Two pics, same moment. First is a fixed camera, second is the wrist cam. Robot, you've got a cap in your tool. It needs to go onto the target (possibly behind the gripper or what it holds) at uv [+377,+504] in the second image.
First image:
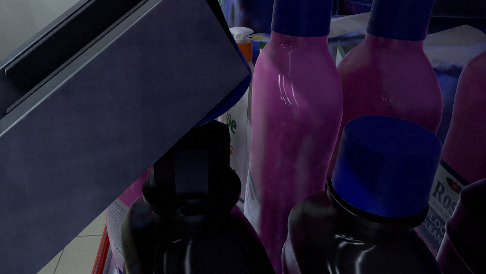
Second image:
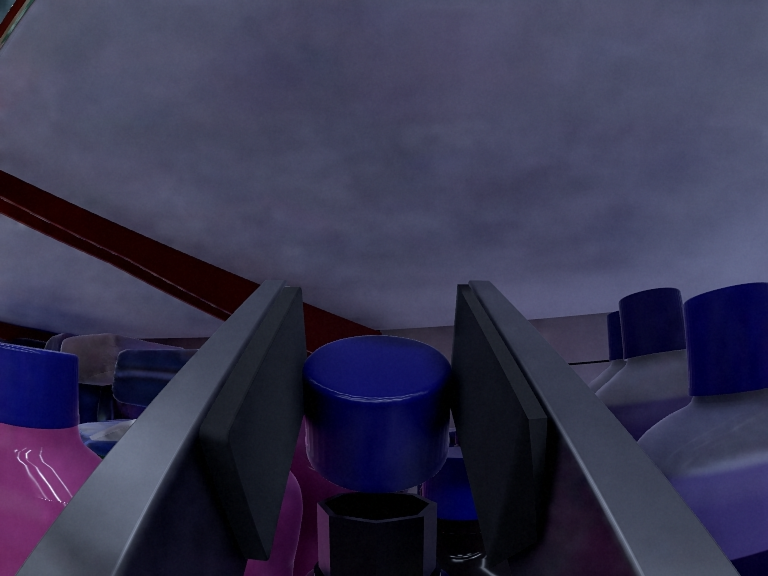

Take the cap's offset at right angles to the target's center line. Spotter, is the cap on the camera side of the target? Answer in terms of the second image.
No

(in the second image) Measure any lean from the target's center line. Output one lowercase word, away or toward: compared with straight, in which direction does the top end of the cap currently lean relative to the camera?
toward
